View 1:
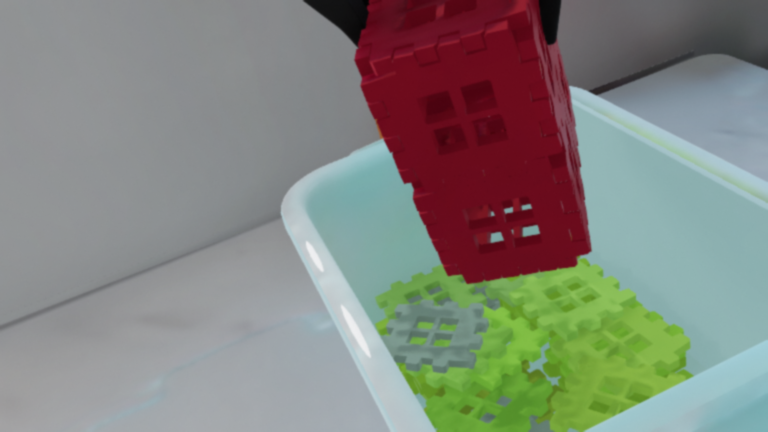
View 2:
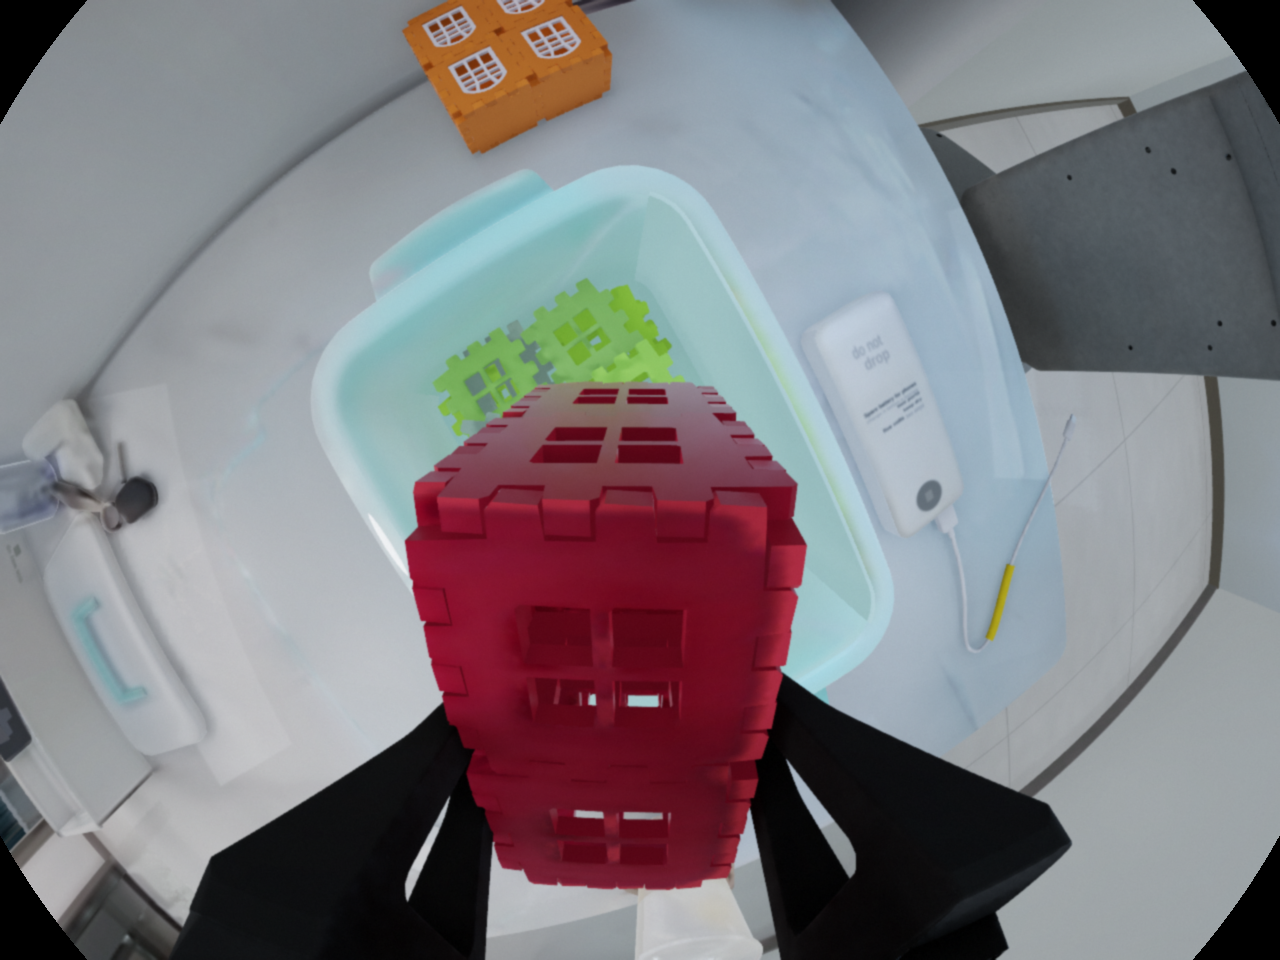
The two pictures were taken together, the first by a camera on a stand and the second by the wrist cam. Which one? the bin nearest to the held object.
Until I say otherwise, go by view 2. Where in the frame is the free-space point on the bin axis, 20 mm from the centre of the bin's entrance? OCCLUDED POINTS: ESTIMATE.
(622, 533)

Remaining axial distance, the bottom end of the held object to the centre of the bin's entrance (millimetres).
16.5 mm

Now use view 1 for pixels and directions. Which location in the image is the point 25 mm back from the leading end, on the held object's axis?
(502, 140)

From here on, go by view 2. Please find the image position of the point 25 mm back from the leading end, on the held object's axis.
(623, 565)

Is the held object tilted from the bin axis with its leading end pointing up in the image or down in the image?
up

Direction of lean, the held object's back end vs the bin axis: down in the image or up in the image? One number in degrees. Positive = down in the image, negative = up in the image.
10

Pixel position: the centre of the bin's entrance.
(619, 518)

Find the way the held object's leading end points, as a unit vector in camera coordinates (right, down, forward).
[0.01, -0.33, 0.94]

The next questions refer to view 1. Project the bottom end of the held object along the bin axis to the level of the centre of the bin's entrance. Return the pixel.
(523, 218)

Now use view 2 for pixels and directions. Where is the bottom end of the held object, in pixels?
(626, 529)

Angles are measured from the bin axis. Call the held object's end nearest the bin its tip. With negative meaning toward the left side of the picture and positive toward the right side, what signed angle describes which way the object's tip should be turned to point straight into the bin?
-5°

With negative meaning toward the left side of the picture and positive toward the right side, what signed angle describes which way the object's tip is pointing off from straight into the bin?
+5°

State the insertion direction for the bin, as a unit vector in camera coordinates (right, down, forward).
[-0.08, -0.17, 0.98]

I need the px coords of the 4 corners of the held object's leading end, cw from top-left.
(542, 381), (710, 382), (694, 646), (559, 644)

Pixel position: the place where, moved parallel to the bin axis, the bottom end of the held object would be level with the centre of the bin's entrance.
(623, 517)

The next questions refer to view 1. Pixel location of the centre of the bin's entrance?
(520, 219)

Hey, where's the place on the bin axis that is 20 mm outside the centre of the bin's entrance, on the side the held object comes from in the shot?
(513, 179)

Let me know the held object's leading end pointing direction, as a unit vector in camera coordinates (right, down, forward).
[0.35, 0.70, 0.62]

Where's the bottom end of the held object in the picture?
(517, 186)

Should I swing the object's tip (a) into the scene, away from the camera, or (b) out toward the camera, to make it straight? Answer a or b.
b

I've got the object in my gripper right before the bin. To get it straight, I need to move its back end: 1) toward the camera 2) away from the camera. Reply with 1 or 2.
2
